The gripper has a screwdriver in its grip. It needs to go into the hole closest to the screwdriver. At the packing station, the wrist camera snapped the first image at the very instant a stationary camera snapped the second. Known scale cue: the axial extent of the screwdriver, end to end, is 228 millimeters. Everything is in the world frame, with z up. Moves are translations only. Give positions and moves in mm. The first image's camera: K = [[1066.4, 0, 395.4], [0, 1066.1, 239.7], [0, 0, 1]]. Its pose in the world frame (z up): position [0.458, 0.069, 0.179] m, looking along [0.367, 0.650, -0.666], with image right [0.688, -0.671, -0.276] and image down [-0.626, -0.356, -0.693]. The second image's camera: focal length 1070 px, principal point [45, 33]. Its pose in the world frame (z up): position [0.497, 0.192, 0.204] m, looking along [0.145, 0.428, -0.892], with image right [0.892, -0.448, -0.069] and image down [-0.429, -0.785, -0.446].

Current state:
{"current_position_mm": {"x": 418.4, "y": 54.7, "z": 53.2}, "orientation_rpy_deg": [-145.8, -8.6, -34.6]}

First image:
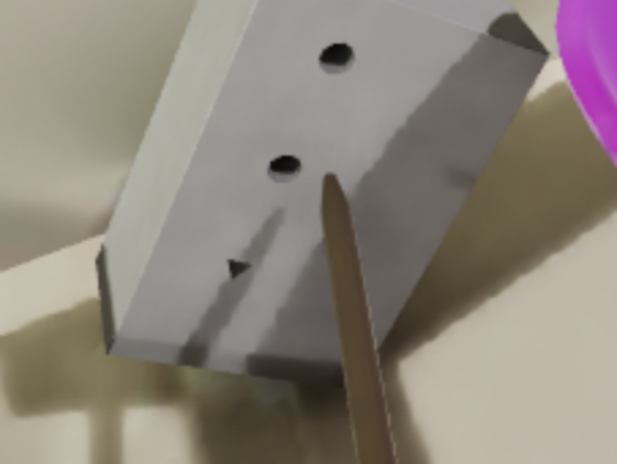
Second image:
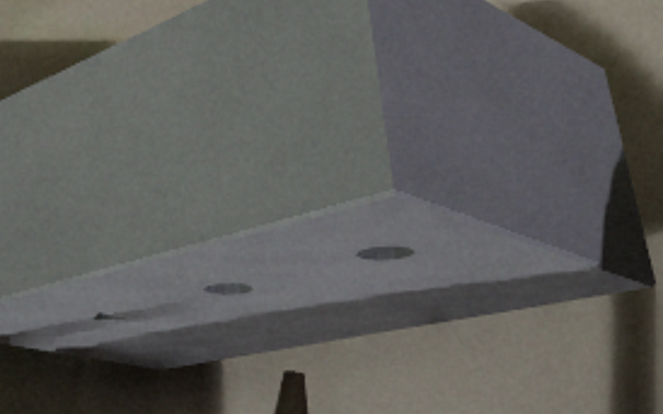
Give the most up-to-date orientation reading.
[-145.8, -8.6, -34.6]
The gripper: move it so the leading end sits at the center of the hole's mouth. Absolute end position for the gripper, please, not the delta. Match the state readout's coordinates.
{"x": 417.1, "y": 67.6, "z": 50.8}
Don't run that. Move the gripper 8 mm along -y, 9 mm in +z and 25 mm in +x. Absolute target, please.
{"x": 443.4, "y": 46.7, "z": 62.2}
